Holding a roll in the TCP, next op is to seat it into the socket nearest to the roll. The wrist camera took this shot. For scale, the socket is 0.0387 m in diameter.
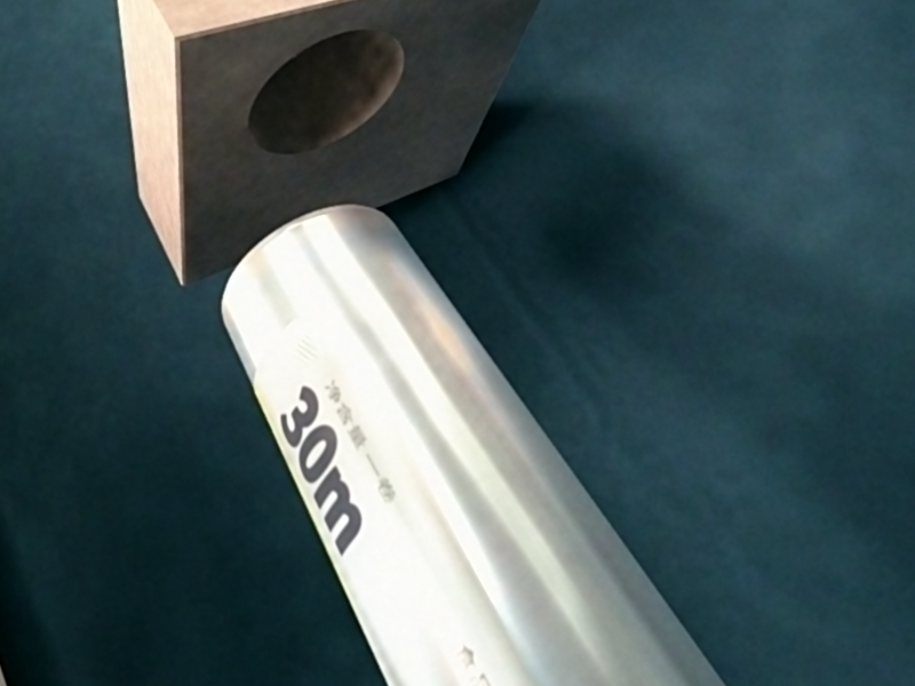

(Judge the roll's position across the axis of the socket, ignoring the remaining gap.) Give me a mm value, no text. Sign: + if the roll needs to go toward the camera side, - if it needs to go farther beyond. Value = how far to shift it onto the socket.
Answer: 0.8
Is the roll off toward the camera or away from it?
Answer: away
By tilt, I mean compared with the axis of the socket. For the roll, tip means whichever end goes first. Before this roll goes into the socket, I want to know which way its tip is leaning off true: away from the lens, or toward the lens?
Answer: Away from the lens
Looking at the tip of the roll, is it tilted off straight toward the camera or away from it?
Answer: Away
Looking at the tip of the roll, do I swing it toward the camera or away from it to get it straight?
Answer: Toward
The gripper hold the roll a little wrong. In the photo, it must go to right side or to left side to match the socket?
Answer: Right side
